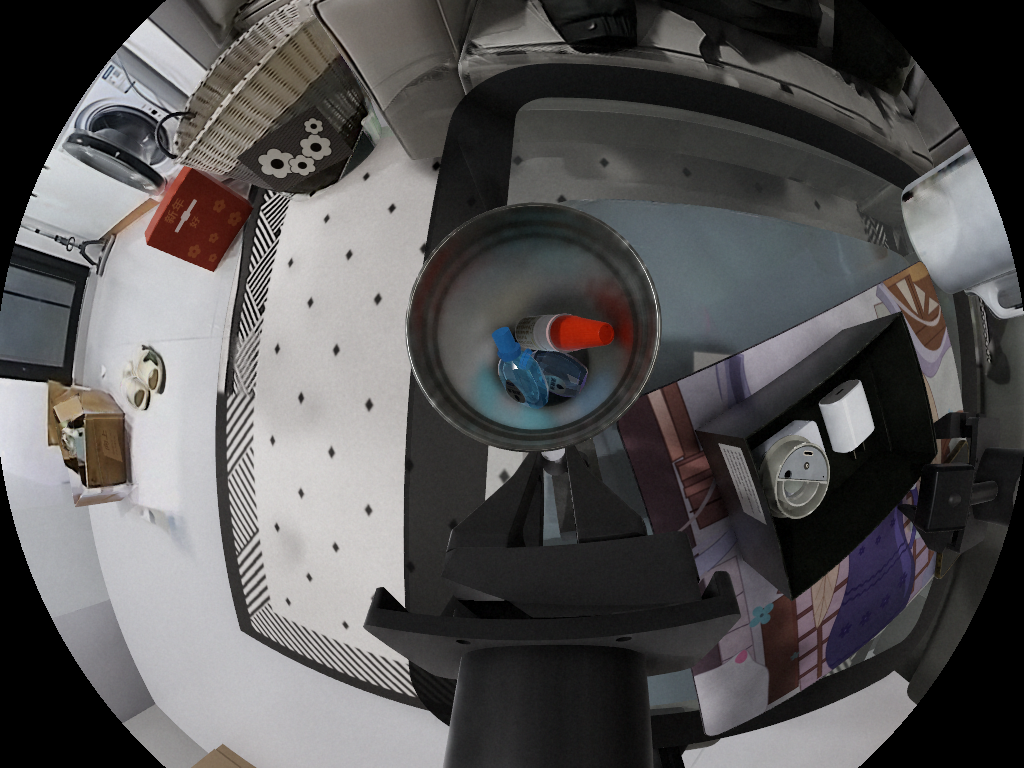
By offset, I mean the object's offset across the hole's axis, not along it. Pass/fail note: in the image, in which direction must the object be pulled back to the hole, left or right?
Right

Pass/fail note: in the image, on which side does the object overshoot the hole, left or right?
Left

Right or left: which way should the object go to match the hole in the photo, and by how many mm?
Right, 10.1 mm

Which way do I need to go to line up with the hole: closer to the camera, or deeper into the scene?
Deeper into the scene.

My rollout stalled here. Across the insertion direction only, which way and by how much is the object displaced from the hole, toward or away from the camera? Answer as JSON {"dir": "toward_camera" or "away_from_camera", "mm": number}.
{"dir": "toward_camera", "mm": 9.8}

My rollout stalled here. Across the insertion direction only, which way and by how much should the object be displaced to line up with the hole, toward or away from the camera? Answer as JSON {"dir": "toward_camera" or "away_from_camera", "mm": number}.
{"dir": "away_from_camera", "mm": 9.8}
